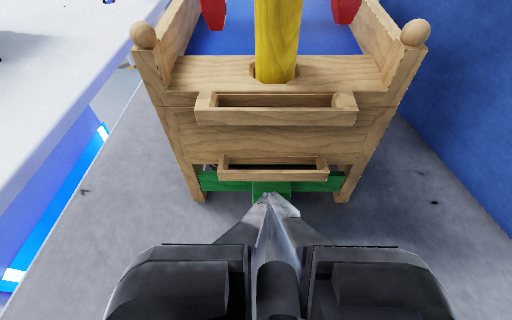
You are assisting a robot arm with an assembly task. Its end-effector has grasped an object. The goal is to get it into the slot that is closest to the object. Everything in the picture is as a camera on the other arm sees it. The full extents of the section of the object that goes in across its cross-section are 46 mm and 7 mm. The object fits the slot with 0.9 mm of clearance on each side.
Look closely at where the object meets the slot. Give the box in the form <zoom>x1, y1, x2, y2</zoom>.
<zoom>110, 0, 380, 270</zoom>
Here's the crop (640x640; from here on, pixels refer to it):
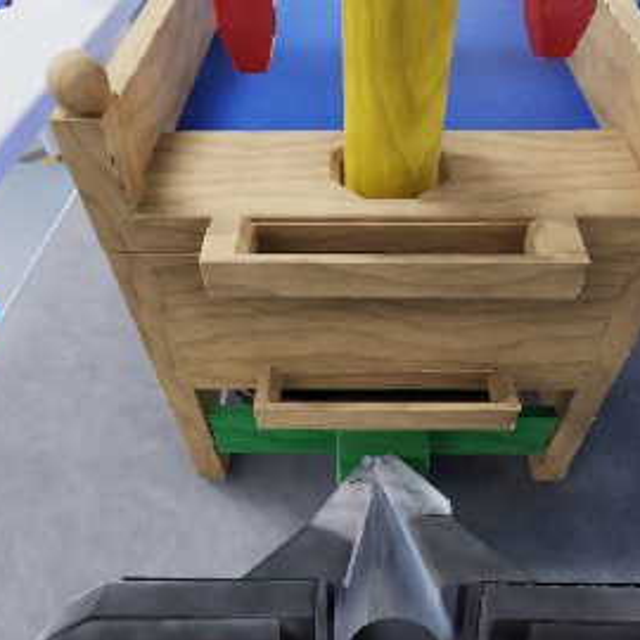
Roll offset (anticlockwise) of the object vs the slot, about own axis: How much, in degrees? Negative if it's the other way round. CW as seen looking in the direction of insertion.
5
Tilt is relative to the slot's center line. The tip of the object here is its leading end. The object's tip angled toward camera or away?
toward
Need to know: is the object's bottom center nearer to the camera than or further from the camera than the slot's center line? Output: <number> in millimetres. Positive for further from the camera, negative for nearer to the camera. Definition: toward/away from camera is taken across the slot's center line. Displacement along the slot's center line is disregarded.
0.1
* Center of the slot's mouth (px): (392, 233)
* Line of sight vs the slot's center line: 53 degrees
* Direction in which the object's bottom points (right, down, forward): [0.04, 0.84, 0.55]
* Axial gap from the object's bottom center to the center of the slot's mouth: 26.4 mm
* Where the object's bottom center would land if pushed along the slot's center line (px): (393, 232)
